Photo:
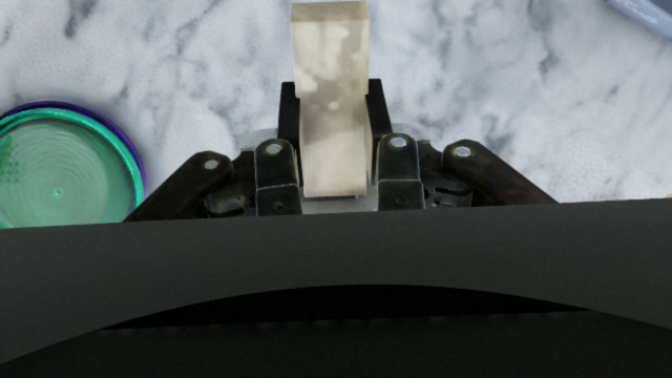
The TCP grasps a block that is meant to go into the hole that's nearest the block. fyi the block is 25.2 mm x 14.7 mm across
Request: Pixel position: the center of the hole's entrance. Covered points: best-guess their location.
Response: (325, 186)
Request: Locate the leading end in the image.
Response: (334, 184)
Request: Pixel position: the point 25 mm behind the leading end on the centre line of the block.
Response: (333, 136)
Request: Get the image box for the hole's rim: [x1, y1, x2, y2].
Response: [292, 171, 358, 202]
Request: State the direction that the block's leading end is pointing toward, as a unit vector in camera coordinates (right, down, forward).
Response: [0.02, 0.74, 0.67]
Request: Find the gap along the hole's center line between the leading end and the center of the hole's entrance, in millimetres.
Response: 1.2 mm
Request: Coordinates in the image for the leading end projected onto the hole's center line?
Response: (324, 184)
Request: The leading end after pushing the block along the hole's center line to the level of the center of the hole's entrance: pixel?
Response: (334, 186)
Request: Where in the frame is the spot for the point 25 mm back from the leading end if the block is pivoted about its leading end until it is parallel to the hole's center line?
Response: (333, 139)
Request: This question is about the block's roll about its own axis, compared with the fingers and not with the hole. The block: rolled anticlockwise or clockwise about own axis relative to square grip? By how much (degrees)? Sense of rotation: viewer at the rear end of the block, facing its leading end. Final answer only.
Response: Clockwise, 0.6°
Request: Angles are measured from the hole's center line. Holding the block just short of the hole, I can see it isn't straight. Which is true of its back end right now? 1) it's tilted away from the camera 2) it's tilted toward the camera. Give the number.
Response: 1
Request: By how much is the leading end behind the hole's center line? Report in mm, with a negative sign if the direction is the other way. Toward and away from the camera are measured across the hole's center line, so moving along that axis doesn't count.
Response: -0.4
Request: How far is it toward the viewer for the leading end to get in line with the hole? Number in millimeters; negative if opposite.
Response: -0.4
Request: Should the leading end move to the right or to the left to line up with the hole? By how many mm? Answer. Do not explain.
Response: Left, 4.0 mm
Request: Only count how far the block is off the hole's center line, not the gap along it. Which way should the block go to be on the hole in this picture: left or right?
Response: left
